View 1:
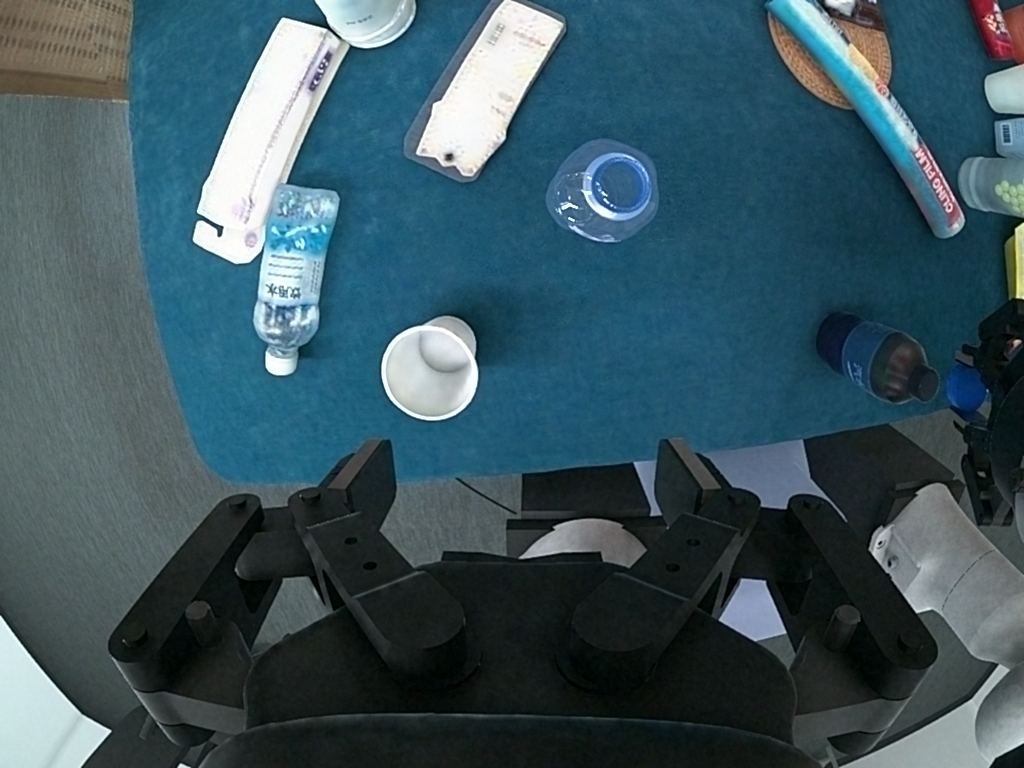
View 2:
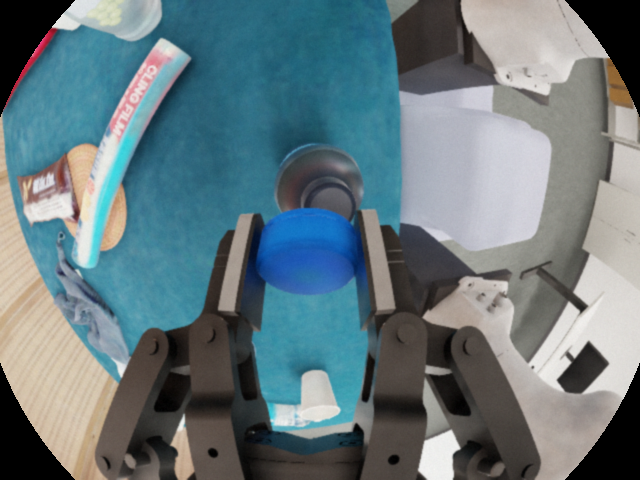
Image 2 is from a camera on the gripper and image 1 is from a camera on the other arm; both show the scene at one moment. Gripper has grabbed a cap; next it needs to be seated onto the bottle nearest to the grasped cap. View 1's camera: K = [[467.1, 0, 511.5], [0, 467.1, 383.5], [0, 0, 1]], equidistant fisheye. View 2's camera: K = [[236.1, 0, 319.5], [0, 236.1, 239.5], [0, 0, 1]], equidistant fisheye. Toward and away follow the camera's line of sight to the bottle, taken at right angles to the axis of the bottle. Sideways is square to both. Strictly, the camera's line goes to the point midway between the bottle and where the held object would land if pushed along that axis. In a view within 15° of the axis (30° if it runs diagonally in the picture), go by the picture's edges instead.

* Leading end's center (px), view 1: (964, 384)
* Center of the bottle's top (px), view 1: (930, 386)
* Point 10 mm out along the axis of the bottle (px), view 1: (938, 391)
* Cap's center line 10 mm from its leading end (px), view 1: (970, 388)
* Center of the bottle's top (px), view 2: (331, 209)
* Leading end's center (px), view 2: (308, 240)
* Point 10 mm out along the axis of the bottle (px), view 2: (334, 216)
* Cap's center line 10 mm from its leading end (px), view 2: (308, 263)
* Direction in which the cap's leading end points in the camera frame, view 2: [-0.02, -0.77, 0.64]
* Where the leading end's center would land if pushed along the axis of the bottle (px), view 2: (302, 209)
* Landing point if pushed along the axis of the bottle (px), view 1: (934, 368)
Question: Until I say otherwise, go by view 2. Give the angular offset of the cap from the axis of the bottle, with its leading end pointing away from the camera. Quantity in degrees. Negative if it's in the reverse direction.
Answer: -22
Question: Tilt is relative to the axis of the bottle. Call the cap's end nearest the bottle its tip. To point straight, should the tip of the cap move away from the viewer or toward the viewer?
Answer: away
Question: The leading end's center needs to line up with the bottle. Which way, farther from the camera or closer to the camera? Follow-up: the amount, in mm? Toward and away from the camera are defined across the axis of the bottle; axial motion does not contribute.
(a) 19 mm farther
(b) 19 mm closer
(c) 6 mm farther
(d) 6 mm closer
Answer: c
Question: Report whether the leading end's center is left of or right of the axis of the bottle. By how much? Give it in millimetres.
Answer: Left, 14 mm
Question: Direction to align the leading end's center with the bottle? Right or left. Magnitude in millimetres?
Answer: Right, 14 mm
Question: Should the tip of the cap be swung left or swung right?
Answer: It should be swung left.
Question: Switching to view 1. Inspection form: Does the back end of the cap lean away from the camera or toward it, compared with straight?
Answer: The back end leans 26° toward the camera.
